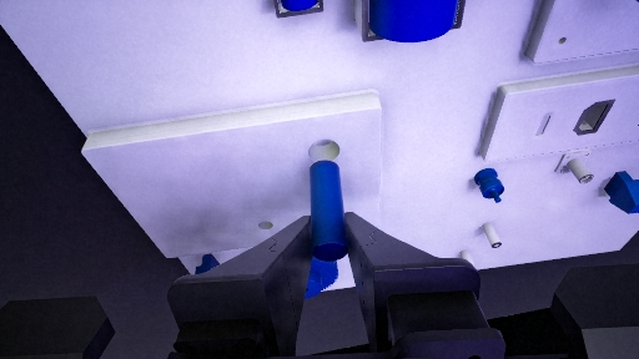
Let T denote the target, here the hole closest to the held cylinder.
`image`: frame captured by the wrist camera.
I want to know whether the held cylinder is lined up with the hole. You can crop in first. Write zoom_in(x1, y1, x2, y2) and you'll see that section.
zoom_in(250, 130, 400, 280)
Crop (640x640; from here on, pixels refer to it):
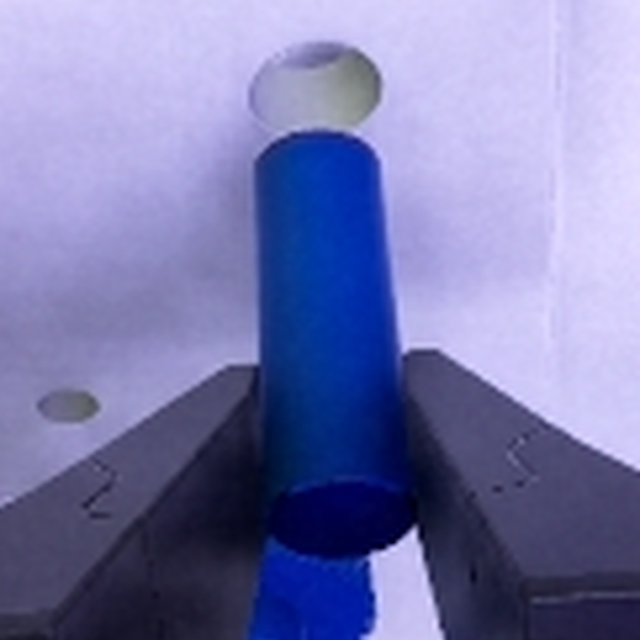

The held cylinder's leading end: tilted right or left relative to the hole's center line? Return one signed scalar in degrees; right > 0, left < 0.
3

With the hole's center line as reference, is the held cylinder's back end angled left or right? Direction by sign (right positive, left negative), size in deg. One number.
-3

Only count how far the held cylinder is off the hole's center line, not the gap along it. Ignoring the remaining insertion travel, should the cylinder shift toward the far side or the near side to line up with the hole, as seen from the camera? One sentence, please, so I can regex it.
It should shift toward the near side.

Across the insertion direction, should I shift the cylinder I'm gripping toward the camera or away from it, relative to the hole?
I should shift it toward the camera.
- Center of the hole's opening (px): (315, 94)
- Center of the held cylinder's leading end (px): (316, 172)
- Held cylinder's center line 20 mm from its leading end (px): (325, 298)
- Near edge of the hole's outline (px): (308, 44)
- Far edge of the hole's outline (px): (322, 140)
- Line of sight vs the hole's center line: 44°
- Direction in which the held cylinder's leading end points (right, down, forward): [-0.04, -0.74, 0.67]
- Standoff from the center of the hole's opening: 9.2 mm
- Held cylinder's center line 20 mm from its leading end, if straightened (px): (335, 296)
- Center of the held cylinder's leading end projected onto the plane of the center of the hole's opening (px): (309, 119)
